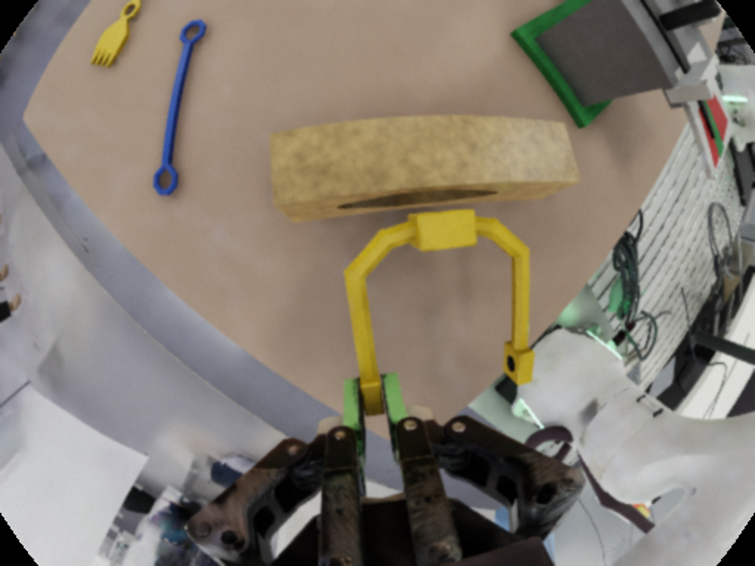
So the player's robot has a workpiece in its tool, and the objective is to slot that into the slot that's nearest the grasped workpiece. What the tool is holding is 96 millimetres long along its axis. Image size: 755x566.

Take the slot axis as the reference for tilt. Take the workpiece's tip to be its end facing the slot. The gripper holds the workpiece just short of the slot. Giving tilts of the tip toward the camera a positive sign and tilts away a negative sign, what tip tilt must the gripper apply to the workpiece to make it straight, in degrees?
-11.3°
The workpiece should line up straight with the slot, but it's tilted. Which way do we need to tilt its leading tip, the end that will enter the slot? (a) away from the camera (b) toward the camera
a
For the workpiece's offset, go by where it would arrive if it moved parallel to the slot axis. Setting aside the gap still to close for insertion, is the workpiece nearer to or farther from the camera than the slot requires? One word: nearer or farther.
nearer
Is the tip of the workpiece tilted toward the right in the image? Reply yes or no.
yes
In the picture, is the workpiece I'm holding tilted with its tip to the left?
No
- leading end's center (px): (439,211)
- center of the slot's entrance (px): (421,198)
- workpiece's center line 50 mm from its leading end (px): (447,314)
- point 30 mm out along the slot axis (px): (430,256)
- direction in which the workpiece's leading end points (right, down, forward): [-0.12, -0.97, -0.22]
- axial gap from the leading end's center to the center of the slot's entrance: 10 mm
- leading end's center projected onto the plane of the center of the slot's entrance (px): (435,190)
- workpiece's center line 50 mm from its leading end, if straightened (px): (453,319)
